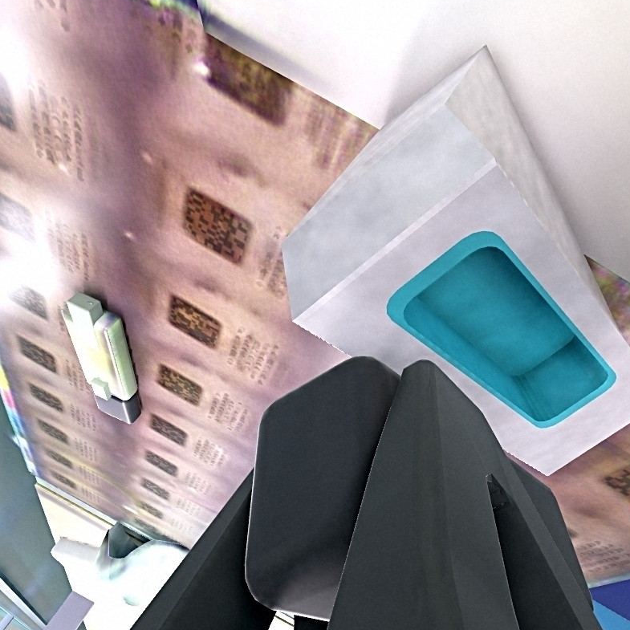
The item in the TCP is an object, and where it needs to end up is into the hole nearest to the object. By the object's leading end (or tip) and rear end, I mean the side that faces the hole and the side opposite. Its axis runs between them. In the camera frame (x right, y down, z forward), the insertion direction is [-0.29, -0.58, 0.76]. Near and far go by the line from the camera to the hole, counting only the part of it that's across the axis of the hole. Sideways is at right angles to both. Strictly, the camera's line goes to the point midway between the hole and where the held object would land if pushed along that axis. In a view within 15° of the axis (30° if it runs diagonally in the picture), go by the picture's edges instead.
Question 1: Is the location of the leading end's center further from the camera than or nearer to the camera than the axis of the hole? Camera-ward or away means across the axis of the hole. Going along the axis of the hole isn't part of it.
Nearer

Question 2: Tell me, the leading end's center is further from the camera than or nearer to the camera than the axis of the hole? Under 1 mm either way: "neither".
Nearer

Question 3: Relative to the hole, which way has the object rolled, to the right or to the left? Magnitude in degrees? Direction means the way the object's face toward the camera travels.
2.1° right

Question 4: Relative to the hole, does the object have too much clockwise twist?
Yes.

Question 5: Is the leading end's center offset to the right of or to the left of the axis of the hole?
Left

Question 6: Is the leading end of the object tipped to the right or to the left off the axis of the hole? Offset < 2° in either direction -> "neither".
Right

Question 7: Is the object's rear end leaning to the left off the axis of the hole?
Yes

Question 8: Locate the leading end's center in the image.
[430, 448]

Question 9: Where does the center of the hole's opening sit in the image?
[522, 351]

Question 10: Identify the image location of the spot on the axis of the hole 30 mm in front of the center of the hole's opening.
[616, 505]

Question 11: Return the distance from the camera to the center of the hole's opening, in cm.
9.9 cm

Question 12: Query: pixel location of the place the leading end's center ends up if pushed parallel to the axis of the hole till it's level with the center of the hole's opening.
[404, 373]

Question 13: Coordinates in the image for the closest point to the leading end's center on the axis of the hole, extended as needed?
[563, 417]
